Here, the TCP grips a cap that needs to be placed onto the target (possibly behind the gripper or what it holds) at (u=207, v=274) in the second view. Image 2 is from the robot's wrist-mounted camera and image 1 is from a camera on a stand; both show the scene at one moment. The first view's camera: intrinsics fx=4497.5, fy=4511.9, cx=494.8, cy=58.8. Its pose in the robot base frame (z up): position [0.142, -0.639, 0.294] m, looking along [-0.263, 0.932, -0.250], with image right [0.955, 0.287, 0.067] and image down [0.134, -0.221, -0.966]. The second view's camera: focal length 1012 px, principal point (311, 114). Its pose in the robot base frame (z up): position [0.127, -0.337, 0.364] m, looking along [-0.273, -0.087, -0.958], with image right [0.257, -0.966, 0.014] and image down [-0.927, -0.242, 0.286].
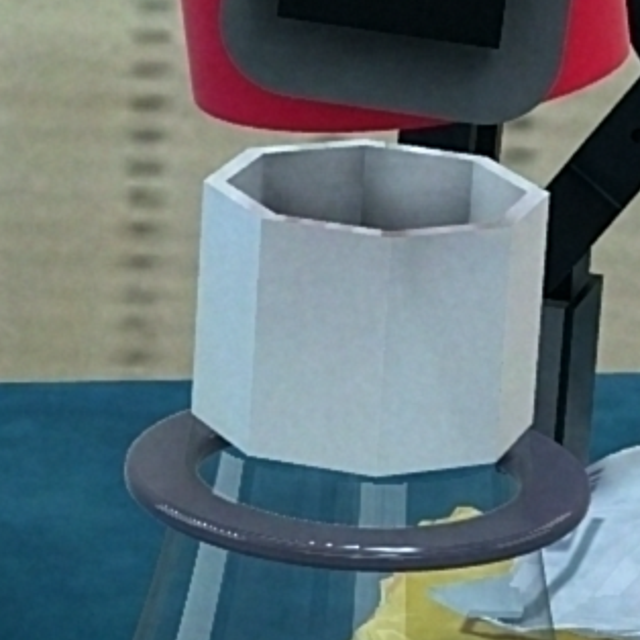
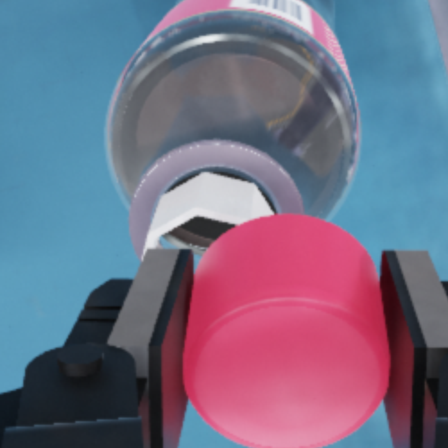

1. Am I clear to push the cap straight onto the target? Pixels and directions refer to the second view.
Not yet. Swing the cap's tail end 10° toward the camera, pivoting on its leading end. Shift the cap 13.3 mm left and 4.0 mm away from the camera. Then slide it straight on.
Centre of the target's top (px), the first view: (376, 186)
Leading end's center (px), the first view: (411, 69)
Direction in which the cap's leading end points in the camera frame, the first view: [0.11, 0.96, 0.25]
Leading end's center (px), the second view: (286, 293)
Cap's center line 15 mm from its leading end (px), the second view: (286, 355)
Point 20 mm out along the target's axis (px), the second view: (196, 330)
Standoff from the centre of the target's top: 12.5 mm
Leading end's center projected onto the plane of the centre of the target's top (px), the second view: (287, 260)
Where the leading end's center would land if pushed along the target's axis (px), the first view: (400, 244)
